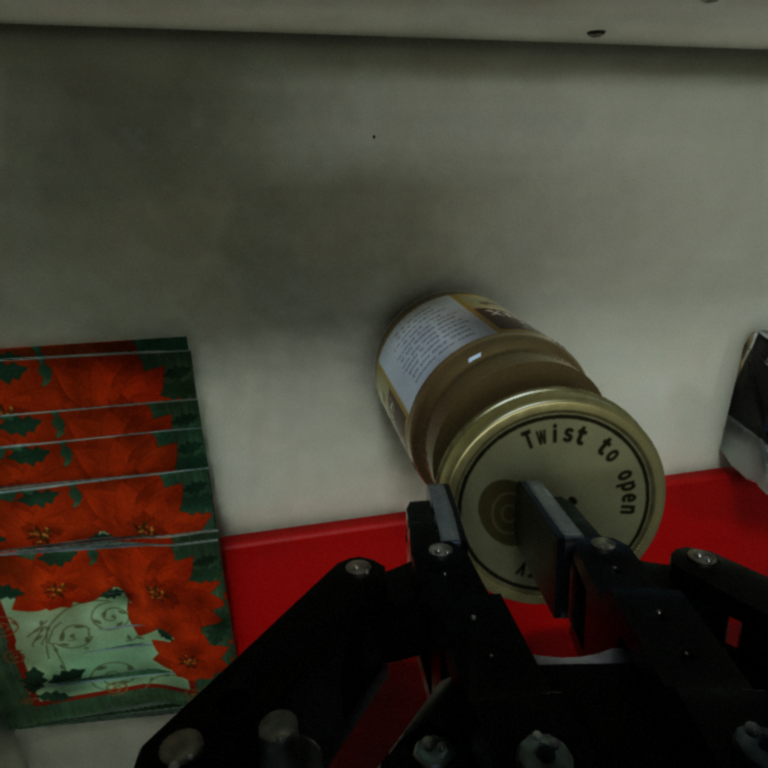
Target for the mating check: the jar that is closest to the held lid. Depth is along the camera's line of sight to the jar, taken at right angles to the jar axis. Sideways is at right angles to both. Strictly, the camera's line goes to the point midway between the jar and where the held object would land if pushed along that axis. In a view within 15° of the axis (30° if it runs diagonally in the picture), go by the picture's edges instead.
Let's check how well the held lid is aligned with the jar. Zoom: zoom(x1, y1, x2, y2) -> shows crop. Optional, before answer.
zoom(320, 300, 690, 670)
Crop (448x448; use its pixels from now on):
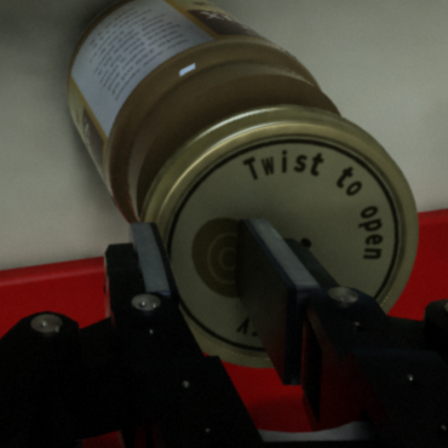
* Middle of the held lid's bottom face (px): (272, 235)
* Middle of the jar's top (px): (245, 180)
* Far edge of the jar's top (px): (299, 244)
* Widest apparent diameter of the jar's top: 231 px
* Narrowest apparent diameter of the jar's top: 179 px
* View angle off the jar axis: 41°
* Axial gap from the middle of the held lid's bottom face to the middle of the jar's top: 18.0 mm
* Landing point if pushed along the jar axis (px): (242, 199)
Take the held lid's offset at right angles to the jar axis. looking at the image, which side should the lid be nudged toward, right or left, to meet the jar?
right
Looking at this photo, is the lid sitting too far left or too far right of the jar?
It's sitting too far left.
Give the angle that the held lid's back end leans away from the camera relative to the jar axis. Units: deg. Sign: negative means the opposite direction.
-14
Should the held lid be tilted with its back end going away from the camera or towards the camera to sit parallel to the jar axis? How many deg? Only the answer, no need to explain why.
Away, 14°
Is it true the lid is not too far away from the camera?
No
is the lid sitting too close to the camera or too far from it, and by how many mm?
too far from the camera, 4.9 mm
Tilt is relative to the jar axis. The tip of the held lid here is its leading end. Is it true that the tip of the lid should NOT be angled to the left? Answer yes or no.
no
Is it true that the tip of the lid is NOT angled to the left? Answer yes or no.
yes
